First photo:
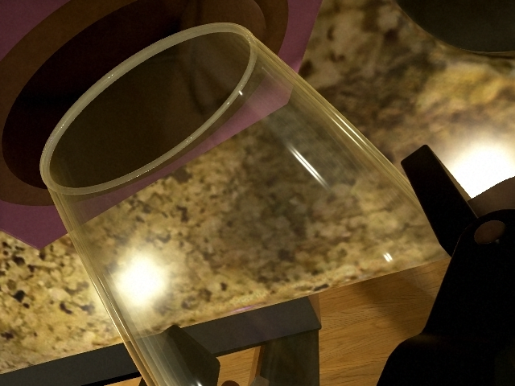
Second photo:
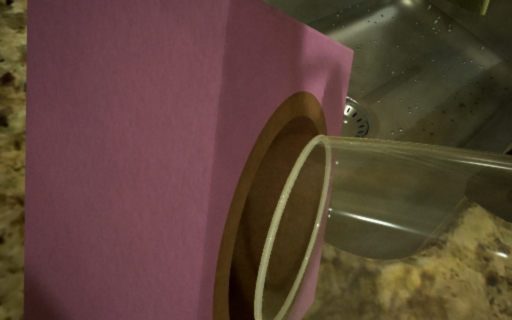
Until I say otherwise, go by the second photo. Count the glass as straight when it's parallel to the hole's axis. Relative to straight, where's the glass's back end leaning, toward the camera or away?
It's leaning away from the camera.

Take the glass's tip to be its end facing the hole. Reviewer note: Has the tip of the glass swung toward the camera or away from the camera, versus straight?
The tip has swung 4° toward the camera.

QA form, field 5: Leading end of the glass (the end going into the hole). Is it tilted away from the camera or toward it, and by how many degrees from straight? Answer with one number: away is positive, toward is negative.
-4°

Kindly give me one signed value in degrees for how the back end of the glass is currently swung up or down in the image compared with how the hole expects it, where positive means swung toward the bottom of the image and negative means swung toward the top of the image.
+3°

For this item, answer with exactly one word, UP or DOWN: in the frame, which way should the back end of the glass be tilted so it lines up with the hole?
UP
